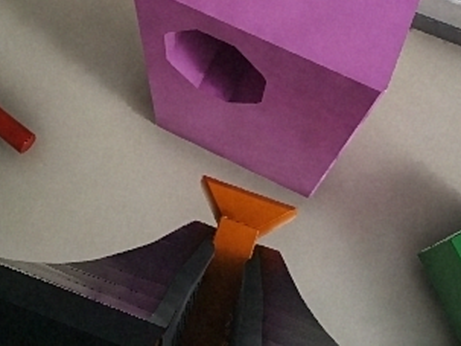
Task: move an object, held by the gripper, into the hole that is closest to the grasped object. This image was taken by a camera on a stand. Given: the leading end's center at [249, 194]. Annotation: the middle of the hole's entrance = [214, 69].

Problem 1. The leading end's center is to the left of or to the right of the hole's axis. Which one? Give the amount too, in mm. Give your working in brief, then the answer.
Leading end at [249, 194], hole at [214, 69]
Gap along the axis ≈ 19.8 mm
Pushed straight in, it lands at [288, 105]
Its miss has a component of 83.1 px right
Scale that way ≈ 4.81 px/mm
Offset = 83.1 / 4.81 = 17.3 mm
=> 17.3 mm right
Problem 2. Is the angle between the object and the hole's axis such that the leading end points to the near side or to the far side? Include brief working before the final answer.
If it were straight, the object would be seen about 78° from end-on
It's seen about 83° from end-on
Its back end leans 83 - 78 = 5° to the far side, so its leading end points to the near side
=> near side
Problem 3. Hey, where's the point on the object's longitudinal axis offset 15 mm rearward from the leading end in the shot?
[223, 275]
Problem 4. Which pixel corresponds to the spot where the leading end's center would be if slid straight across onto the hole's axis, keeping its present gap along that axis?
[169, 155]
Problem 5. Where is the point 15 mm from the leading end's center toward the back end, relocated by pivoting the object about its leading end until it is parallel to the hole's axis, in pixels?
[215, 271]
